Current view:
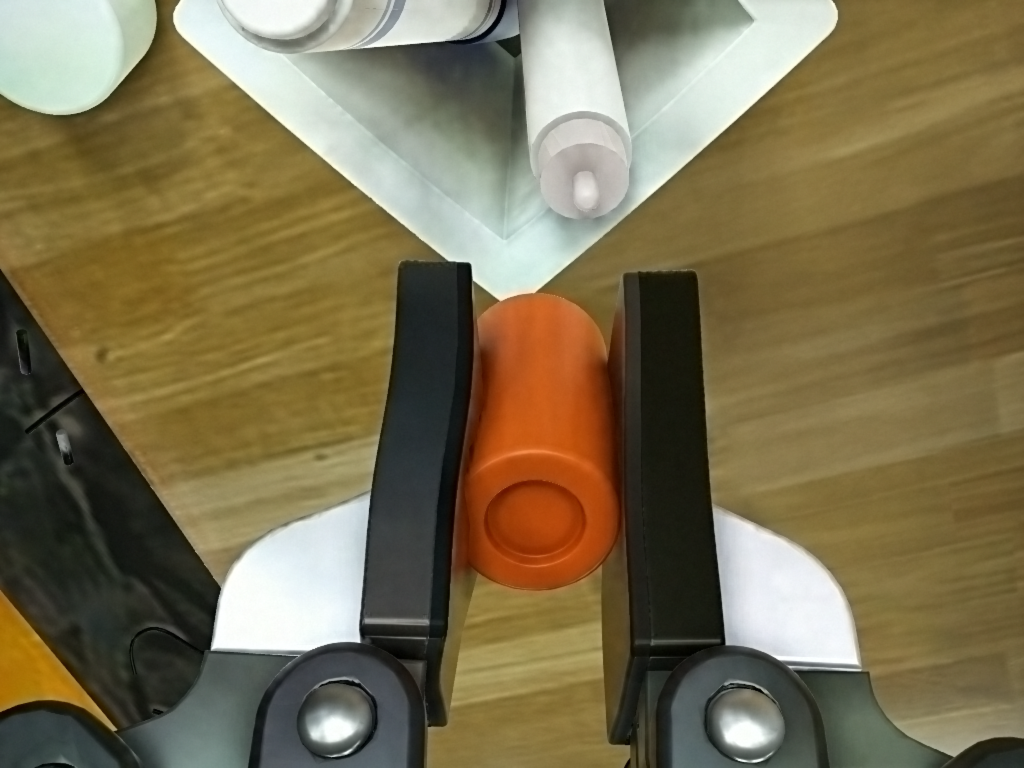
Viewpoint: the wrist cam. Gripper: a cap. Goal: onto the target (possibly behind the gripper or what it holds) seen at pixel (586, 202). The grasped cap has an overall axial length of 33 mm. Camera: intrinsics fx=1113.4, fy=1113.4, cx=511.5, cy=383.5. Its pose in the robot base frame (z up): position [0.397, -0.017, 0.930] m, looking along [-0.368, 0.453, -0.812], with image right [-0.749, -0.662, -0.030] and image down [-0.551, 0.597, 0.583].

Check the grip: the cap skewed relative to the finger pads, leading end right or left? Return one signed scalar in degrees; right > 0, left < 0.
0
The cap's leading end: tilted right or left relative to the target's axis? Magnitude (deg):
1 degree left
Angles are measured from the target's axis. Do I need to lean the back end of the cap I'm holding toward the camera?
No.
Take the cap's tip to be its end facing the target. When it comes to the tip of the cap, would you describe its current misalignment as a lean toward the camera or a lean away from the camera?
Away
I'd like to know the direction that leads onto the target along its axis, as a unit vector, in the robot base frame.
[0.00, 0.00, -1.00]
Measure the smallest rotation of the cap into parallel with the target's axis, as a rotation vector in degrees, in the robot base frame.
[-7, -5, 0]
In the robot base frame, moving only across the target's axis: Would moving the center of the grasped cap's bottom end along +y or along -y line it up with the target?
-y
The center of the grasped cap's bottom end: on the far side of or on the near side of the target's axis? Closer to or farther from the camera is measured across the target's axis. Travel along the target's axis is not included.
far side
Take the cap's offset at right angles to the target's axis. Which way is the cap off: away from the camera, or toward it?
away
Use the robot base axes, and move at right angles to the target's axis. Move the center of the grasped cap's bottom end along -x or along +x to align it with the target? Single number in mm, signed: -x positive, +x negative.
2
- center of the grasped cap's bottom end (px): [534, 358]
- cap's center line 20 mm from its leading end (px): [534, 448]
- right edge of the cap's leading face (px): [606, 356]
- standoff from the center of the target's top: 30 mm
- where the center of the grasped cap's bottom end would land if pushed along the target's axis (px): [537, 230]
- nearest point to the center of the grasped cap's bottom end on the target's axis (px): [593, 328]
